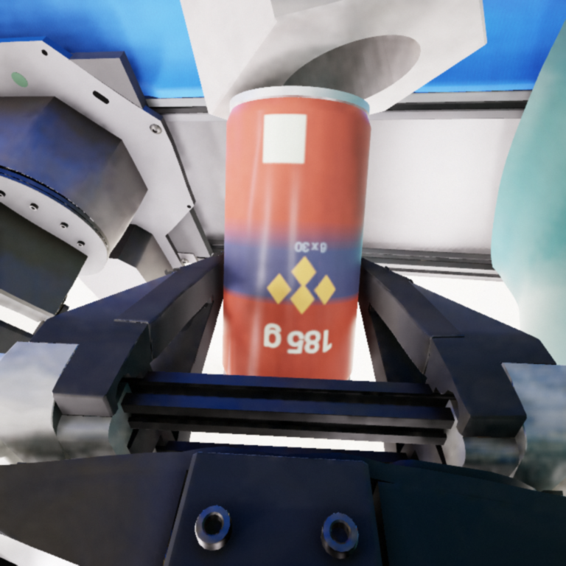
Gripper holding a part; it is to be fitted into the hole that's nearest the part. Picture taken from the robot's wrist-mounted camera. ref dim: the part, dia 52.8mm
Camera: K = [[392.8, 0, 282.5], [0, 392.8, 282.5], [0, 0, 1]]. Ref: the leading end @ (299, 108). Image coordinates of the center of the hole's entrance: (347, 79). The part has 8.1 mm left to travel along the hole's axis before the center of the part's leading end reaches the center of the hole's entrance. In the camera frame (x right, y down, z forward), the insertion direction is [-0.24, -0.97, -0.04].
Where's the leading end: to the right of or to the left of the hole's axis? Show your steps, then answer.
Leading end at (299, 108), hole at (347, 79)
Gap along the axis ≈ 8.1 mm
Pushed straight in, it lands at (294, 86)
Its miss has a component of 53.9 px to the left
Scale that way ≈ 2.75 px/mm
Offset = 53.9 / 2.75 = 19.6 mm
Final answer: left

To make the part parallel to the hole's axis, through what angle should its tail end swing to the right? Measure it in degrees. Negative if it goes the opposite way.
17

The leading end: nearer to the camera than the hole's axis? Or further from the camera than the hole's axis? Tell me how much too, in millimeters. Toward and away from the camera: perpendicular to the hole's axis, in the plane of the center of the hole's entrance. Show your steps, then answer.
Leading end at (299, 108), hole at (347, 79)
Gap along the axis ≈ 8.1 mm
Pushed straight in, it lands at (294, 86)
Its miss has a component of 11.1 px nearer to the camera
Scale that way ≈ 1.12 px/mm
Offset = 11.1 / 1.12 = 9.9 mm
Final answer: 9.9 mm nearer

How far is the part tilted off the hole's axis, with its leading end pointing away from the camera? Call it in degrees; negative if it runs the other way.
-4
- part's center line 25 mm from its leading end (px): (295, 178)
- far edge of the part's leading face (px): (308, 124)
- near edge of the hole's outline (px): (344, 44)
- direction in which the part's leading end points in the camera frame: [0.04, -0.98, -0.17]
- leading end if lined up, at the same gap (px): (352, 101)
